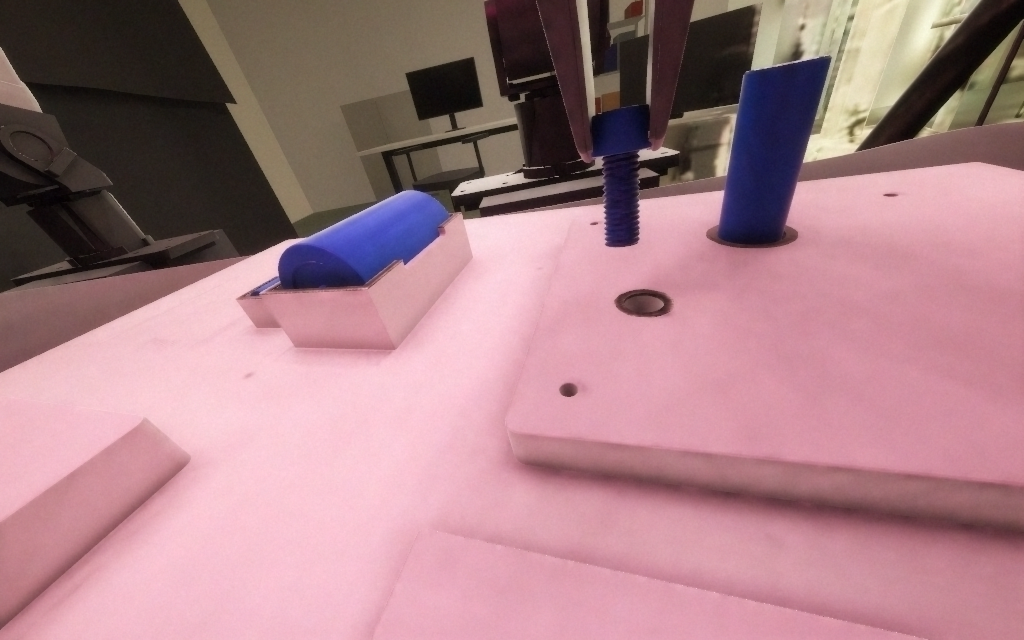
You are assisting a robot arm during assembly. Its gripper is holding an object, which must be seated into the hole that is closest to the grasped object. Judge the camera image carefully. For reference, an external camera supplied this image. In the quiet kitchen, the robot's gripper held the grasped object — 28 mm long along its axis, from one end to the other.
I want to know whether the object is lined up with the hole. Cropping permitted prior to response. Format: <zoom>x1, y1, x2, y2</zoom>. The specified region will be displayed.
<zoom>480, 50, 780, 350</zoom>
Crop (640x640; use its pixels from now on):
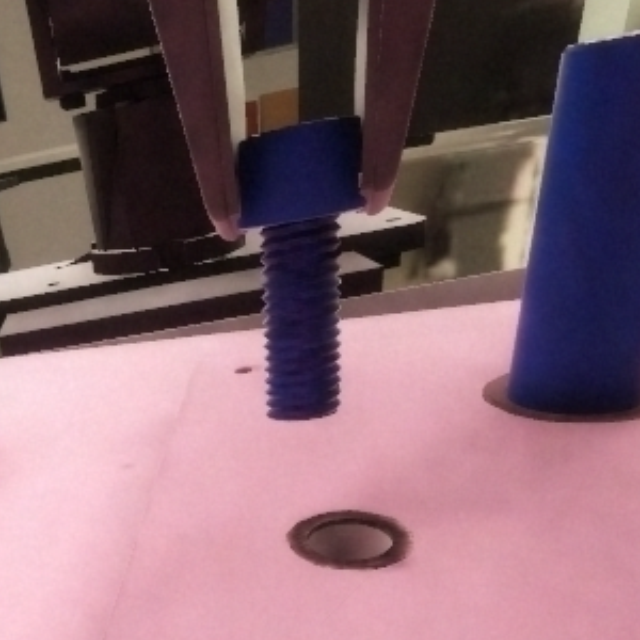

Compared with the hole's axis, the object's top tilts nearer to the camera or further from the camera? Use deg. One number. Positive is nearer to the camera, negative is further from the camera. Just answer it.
-8

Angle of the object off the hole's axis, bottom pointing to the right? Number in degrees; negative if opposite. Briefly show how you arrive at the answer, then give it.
Bottom at (302, 413)
20 mm back along its center line: (299, 221)
If it were straight, that would be at (303, 222)
The difference has a component of 5.1 px to the left
At about 10.47 px/mm, that's 5.1 / 10.47 = 0.5 mm
Its top leans asin(0.5 / 20) = 1° that way, so its bottom points to the right
Answer: 1

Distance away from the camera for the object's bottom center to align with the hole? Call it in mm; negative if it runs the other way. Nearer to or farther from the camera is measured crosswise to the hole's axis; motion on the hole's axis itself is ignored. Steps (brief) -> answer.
Bottom at (302, 413), hole at (349, 538)
Gap along the axis ≈ 11.0 mm
Pushed straight in, it lands at (302, 497)
Its miss has a component of 41.4 px further from the camera
Scale that way ≈ 4.24 px/mm
Offset = 41.4 / 4.24 = 9.8 mm
Answer: -9.8
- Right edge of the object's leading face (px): (341, 410)
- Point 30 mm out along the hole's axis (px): (362, 244)
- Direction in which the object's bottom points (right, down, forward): [0.16, 0.90, 0.41]
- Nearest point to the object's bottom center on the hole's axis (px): (353, 446)
